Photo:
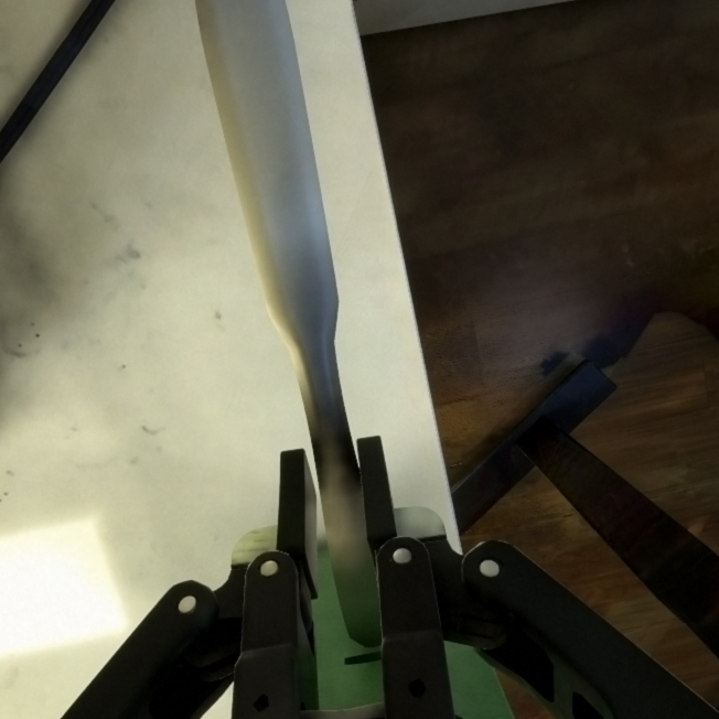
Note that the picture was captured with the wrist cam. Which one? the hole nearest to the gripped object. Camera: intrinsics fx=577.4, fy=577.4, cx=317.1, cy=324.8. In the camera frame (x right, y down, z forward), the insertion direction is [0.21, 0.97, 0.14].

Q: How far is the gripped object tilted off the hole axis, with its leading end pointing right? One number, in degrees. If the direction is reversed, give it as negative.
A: -0.3
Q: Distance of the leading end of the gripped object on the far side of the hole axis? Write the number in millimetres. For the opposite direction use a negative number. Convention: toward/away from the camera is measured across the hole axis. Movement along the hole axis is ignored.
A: 4.9
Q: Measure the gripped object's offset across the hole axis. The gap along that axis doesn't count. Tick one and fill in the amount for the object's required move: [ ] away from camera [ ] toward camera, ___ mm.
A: Toward camera, 4.9 mm
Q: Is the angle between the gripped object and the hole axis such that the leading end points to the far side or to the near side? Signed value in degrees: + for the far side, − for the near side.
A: 15.0
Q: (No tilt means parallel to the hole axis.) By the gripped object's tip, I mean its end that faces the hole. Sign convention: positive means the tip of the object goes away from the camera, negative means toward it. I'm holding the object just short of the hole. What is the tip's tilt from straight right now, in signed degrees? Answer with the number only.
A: 15.0
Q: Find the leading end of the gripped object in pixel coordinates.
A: [373, 644]
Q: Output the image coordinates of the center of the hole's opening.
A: [369, 657]
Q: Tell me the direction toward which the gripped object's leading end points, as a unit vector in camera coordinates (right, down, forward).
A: [0.18, 0.90, 0.39]
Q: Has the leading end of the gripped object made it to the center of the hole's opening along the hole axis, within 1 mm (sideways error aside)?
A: Yes
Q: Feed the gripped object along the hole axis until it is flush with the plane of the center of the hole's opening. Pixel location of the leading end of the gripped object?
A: [374, 646]
